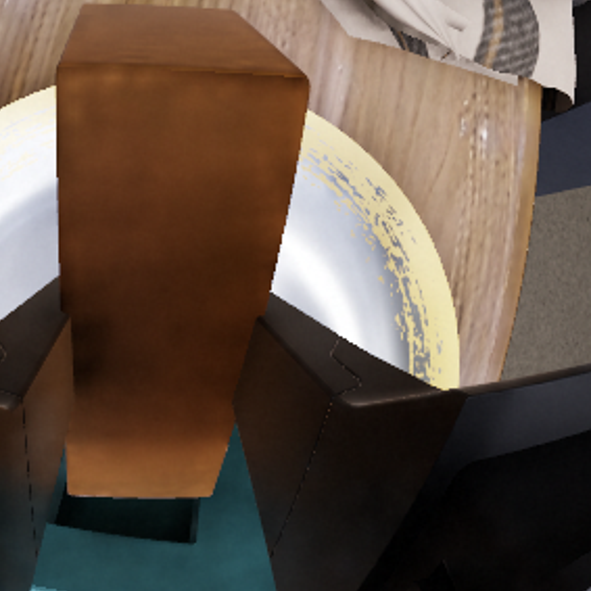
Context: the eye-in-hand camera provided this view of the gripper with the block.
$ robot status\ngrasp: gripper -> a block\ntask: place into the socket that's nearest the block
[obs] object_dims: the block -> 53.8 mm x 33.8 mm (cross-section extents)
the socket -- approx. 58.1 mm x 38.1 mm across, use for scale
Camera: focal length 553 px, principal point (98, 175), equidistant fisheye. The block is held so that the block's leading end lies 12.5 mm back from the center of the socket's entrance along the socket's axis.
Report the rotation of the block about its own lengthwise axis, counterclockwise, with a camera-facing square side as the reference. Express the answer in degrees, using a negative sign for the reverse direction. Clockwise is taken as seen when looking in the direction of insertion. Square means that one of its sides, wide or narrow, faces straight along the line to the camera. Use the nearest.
6
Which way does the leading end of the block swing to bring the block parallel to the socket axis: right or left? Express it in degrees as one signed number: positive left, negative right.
0
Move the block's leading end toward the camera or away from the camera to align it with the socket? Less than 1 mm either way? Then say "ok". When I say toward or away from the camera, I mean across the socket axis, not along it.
Toward
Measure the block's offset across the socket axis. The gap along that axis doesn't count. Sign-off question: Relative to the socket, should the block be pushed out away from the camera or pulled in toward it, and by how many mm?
In toward the camera, 1.7 mm
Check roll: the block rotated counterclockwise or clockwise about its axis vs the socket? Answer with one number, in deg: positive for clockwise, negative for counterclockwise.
-8
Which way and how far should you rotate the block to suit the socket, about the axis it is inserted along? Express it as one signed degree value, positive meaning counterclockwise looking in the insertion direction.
-8°
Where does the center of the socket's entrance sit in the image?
(135, 446)
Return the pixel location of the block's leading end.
(138, 414)
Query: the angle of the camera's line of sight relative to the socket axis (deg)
35°
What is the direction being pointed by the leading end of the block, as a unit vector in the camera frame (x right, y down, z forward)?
[-0.02, 0.89, 0.45]
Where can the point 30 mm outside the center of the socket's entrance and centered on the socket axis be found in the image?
(143, 376)
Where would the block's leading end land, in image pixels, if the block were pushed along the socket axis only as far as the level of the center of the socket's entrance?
(135, 441)
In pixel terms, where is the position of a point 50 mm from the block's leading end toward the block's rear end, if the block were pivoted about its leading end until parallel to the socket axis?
(153, 265)
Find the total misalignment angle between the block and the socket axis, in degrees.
0°
